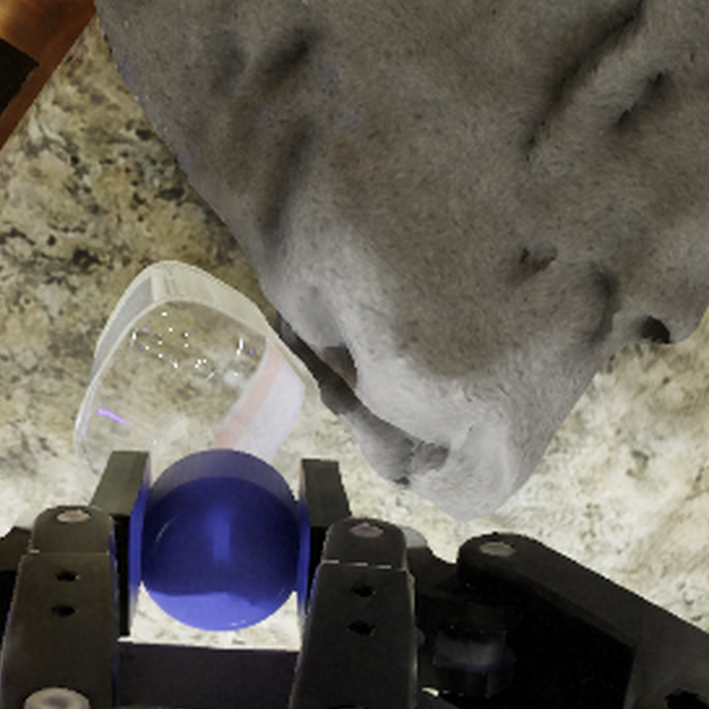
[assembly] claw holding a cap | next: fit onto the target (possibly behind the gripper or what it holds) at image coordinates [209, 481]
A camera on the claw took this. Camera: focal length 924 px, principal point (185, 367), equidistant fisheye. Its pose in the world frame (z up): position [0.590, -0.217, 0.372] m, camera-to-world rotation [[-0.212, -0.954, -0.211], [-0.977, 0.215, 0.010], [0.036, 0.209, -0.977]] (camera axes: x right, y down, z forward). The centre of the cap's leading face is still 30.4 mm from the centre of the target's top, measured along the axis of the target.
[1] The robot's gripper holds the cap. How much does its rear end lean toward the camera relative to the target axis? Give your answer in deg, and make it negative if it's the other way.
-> +1

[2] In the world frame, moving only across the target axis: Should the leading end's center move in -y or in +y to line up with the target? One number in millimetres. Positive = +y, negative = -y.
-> +1

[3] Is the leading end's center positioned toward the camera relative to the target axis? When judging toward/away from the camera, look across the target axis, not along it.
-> yes

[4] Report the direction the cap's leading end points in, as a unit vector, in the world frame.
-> [-0.02, -0.08, -1.00]

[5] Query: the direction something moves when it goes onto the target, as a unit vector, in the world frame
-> [0.00, 0.00, -1.00]

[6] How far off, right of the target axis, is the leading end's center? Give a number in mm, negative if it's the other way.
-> +1

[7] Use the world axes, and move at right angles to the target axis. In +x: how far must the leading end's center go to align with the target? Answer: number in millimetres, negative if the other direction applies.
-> -2

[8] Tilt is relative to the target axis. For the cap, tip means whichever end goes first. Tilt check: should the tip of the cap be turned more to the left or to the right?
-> left

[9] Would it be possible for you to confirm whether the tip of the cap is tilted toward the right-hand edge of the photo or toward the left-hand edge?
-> It is tilted toward the right-hand edge.

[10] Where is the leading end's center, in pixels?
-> (220, 523)

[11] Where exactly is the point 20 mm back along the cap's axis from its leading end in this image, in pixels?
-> (219, 565)

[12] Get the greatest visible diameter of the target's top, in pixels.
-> 111 px

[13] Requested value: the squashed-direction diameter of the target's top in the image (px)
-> 103 px

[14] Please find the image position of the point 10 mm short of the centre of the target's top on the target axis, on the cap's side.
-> (212, 496)

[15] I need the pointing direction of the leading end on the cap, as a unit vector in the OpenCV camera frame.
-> [0.05, -0.20, 0.98]

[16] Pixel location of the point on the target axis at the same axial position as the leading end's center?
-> (218, 531)

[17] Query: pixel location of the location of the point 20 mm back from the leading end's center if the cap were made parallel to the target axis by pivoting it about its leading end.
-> (228, 565)
